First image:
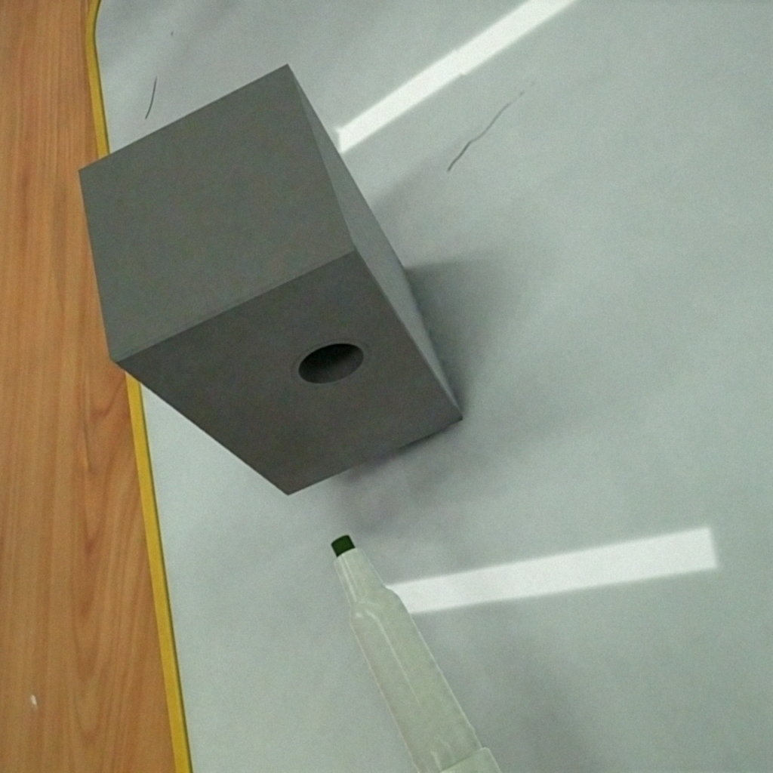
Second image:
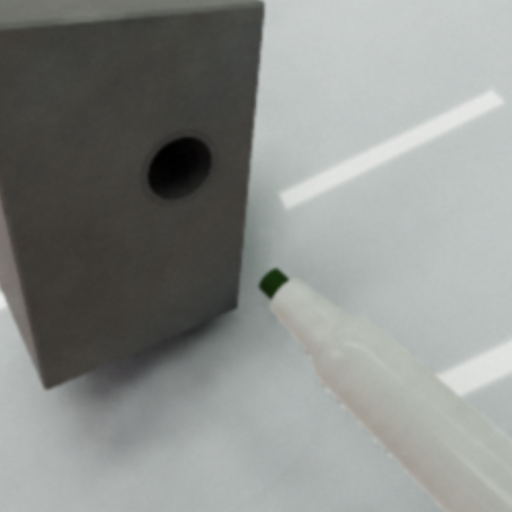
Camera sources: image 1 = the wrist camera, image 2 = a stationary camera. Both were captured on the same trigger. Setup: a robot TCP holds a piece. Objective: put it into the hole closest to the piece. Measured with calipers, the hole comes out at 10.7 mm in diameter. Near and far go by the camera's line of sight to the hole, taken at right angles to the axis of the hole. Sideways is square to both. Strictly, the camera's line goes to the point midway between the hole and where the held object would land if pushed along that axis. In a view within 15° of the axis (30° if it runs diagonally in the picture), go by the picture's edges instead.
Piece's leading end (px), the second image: [268, 279]
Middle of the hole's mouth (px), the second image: [180, 169]
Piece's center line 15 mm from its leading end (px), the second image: [375, 379]
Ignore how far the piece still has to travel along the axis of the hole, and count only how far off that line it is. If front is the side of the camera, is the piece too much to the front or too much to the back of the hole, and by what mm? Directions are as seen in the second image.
Too much to the front, 7 mm.
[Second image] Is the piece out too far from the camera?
No
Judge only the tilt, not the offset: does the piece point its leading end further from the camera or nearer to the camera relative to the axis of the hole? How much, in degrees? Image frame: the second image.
11° nearer
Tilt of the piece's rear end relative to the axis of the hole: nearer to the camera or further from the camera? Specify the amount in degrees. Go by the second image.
11° further
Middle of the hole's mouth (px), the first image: [331, 363]
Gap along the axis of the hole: 30 mm
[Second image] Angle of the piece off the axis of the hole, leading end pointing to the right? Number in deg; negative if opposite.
-3
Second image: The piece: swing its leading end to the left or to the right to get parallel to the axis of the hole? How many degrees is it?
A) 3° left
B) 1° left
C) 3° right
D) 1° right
C
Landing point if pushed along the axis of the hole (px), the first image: [289, 365]
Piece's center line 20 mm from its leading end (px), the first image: [406, 672]
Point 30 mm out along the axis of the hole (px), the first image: [385, 532]
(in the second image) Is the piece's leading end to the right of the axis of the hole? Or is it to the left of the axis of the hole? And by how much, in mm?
2 mm left
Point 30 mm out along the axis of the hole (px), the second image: [301, 290]
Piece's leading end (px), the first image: [340, 540]
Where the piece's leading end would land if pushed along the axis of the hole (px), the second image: [146, 151]
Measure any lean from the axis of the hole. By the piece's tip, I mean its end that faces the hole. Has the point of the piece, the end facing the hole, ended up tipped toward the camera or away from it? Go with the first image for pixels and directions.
Toward the camera
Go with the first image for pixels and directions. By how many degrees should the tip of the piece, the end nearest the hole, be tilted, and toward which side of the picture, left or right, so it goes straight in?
10° to the right
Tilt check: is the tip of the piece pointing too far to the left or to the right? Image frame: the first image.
left
